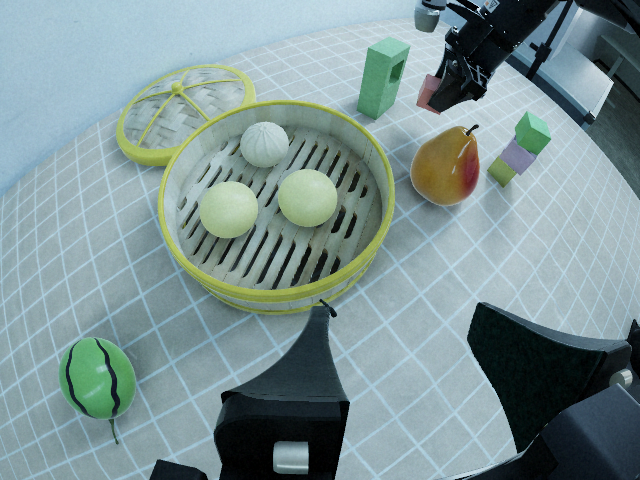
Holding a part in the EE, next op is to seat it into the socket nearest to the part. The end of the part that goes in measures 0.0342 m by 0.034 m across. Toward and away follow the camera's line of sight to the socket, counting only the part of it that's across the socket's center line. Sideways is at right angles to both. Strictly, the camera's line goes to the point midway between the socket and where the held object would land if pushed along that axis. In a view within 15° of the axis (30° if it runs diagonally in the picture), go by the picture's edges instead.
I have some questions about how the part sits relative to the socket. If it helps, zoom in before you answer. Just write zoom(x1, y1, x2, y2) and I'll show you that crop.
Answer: zoom(370, 30, 470, 130)
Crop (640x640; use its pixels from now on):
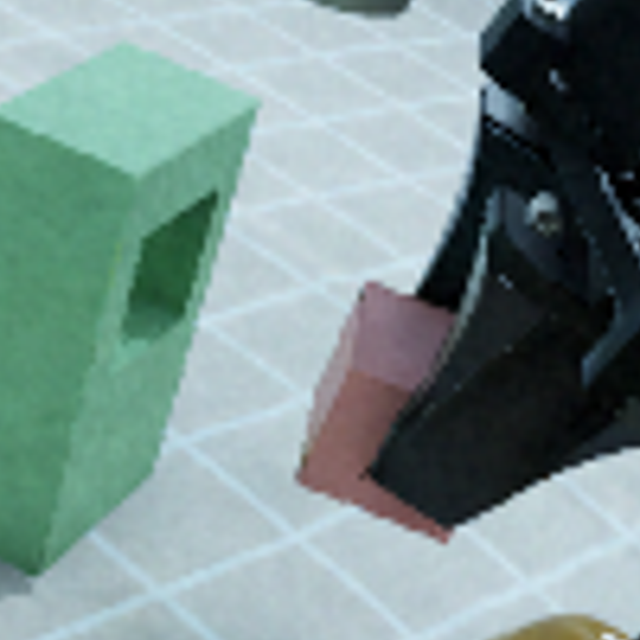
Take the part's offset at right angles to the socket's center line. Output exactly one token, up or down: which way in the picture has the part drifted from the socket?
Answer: down
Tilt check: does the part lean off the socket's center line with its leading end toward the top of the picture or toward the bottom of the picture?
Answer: Down
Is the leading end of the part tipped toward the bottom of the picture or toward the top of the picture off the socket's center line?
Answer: Down
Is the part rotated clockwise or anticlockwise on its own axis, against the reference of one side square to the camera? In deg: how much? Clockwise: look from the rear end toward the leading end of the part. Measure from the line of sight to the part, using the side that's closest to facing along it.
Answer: Anticlockwise, 36°
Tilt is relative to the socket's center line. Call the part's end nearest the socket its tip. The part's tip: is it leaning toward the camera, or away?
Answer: toward
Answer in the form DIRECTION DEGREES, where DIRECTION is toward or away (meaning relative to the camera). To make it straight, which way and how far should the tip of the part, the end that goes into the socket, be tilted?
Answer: away 18
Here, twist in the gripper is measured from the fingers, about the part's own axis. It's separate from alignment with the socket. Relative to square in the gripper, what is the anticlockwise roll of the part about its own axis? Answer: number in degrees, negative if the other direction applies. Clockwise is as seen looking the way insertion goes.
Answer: 3
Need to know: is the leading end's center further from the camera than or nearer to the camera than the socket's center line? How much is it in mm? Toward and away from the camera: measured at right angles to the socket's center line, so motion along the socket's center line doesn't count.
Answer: Unclear from this view: probably between 6.0 mm nearer and 13.0 mm further. I'd look again from closer, or from another side.
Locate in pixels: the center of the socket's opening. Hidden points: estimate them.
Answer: x=165, y=280
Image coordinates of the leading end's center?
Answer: x=329, y=379
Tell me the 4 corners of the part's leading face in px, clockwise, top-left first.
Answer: x=365, y=275, x=349, y=365, x=292, y=484, x=312, y=391
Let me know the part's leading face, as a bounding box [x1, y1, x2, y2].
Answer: [292, 275, 365, 484]
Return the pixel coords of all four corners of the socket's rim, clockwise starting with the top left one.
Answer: x=143, y=237, x=221, y=184, x=183, y=319, x=107, y=379
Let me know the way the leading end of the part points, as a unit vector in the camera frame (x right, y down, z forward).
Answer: [-0.94, -0.34, 0.04]
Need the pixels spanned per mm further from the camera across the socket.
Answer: 1.5
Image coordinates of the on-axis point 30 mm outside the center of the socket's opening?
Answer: x=294, y=345
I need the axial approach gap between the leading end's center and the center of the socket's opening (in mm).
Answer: 37.7 mm
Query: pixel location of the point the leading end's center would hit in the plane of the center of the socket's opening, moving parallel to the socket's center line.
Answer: x=170, y=297
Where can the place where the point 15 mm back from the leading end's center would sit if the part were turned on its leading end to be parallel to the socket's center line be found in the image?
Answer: x=393, y=414
